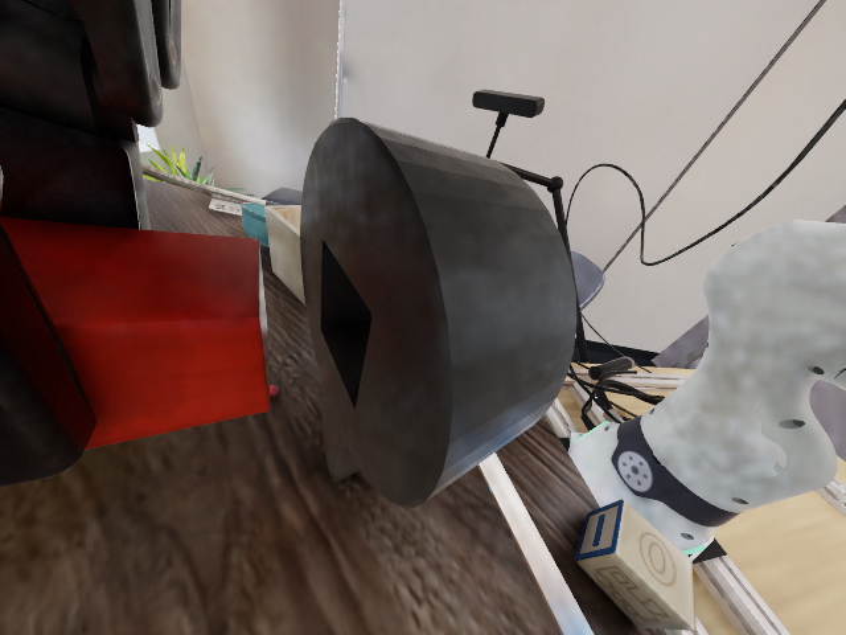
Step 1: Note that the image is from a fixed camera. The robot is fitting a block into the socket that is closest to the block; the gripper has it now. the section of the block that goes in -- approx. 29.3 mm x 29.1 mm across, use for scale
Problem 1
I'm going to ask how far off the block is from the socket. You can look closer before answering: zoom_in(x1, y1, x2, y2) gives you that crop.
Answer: zoom_in(10, 30, 480, 500)
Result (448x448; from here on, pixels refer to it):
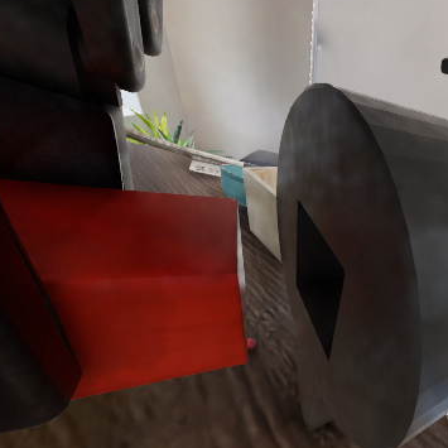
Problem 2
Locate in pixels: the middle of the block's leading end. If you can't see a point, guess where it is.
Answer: (243, 279)
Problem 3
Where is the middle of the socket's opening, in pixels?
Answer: (313, 280)
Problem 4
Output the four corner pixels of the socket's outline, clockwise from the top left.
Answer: (297, 197), (345, 271), (329, 362), (295, 284)
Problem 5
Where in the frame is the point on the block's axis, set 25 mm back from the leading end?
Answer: (89, 288)
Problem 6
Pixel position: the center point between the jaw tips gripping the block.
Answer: (37, 318)
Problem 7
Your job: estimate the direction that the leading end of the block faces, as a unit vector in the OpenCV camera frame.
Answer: [0.86, -0.06, 0.51]
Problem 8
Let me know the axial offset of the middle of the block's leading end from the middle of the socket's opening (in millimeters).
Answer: 17 mm
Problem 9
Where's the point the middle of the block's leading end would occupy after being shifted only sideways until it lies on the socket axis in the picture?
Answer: (245, 292)
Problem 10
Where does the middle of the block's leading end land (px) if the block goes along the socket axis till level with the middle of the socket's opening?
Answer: (313, 269)
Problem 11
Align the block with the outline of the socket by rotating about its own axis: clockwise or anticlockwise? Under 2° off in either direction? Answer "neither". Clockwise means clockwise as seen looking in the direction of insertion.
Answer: neither
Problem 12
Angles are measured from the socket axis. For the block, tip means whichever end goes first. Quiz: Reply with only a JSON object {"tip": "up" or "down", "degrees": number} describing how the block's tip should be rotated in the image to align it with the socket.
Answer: {"tip": "up", "degrees": 6}
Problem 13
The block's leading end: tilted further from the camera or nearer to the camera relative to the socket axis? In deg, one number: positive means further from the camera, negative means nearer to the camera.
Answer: -4
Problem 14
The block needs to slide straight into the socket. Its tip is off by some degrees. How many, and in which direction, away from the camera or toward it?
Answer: 4 degrees, toward the camera.
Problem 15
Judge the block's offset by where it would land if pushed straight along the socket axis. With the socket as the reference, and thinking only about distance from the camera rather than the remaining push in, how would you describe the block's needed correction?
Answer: Further from the camera
